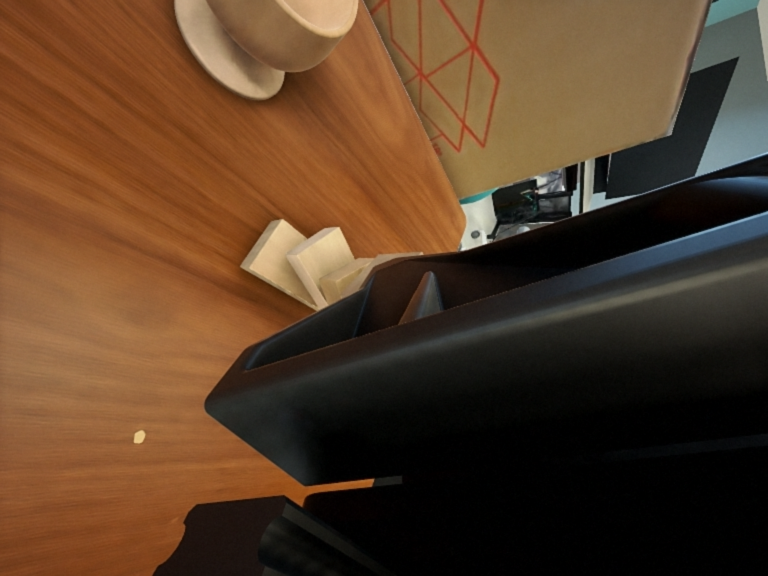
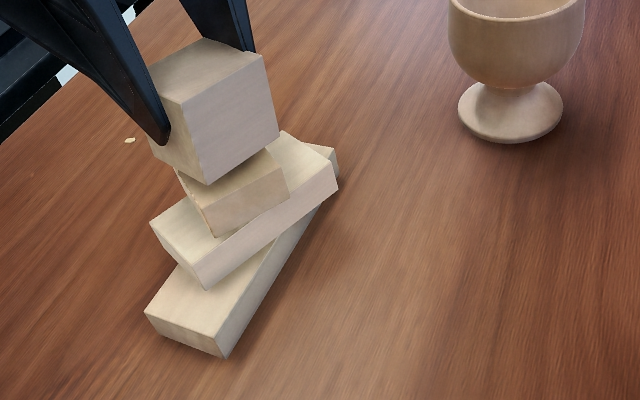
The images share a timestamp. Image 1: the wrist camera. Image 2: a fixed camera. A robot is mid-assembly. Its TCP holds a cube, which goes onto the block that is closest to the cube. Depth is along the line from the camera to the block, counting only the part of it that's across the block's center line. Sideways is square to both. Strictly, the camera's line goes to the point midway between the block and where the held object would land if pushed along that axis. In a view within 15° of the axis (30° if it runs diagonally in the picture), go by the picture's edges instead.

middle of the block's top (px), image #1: [366, 294]
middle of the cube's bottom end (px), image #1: [376, 295]
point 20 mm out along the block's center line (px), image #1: [395, 300]
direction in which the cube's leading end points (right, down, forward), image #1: [-0.64, -0.08, 0.76]
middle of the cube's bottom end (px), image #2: [217, 147]
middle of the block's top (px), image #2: [223, 162]
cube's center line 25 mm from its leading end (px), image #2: [194, 76]
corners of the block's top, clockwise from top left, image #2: [168, 159], [243, 121], [282, 165], [200, 209]
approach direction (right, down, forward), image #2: [0.18, 0.68, 0.71]
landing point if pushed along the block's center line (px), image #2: [223, 162]
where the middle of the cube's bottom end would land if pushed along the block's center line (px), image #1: [366, 294]

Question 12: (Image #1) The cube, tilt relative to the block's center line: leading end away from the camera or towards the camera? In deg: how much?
away, 7.4°

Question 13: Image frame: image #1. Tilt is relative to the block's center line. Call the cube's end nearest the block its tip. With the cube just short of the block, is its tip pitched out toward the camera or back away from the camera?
Back away from the camera

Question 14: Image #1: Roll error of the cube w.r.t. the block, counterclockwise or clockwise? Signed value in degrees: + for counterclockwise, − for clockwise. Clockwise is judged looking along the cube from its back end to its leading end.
17.5

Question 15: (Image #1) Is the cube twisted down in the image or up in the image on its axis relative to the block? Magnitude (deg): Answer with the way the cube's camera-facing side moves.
down, 17.5°
